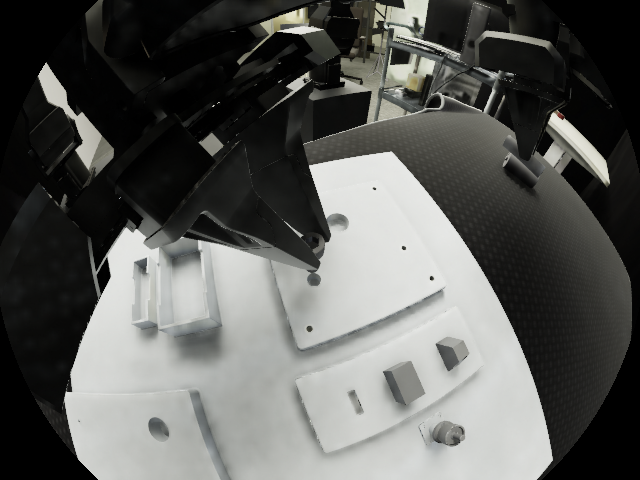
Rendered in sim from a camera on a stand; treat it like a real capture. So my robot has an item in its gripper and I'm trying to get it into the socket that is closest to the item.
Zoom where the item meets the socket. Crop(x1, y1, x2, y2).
crop(260, 220, 360, 320)
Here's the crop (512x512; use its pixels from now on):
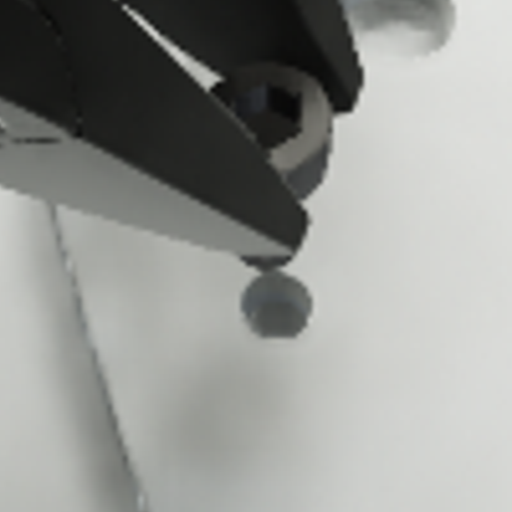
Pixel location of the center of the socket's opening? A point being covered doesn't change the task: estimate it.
[276, 305]
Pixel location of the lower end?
[266, 239]
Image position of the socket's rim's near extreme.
[276, 338]
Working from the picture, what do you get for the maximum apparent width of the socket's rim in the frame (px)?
72
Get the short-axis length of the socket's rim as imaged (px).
65
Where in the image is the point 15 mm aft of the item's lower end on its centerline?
[266, 179]
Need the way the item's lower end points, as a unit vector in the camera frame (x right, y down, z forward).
[-0.03, 0.53, 0.85]
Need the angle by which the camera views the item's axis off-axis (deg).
25
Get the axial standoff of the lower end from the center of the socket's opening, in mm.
11.0
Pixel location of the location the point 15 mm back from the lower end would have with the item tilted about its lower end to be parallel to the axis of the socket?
[266, 177]
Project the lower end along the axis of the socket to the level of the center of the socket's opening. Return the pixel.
[267, 277]
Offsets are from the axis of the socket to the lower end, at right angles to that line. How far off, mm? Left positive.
1.1 mm
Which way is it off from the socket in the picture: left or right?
Left
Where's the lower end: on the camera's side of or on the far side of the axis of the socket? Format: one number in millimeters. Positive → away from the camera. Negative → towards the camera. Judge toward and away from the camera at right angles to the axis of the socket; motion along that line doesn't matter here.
3.9
